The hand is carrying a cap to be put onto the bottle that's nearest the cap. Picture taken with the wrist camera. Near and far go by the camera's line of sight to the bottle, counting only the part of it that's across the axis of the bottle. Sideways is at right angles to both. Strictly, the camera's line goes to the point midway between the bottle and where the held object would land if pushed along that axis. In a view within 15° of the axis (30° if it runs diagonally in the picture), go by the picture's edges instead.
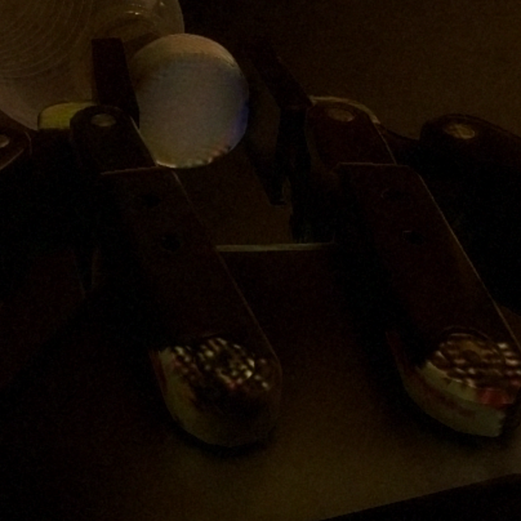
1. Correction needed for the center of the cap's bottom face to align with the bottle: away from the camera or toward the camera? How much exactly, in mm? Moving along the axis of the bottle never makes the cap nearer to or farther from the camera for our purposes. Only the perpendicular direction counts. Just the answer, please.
Away, 0.1 mm

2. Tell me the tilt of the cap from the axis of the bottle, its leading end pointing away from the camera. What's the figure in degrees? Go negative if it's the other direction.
13

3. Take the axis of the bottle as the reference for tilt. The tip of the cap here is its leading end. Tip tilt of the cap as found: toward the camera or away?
As found, the tip is tilted 13° away from the camera.

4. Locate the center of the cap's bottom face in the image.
(179, 92)

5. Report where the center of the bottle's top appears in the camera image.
(146, 72)

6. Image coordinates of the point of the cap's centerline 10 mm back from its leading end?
(187, 112)

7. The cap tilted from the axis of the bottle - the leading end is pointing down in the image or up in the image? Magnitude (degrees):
Up, 17°

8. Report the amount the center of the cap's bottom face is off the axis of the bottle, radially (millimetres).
0.2 mm

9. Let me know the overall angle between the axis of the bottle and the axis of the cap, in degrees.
21°
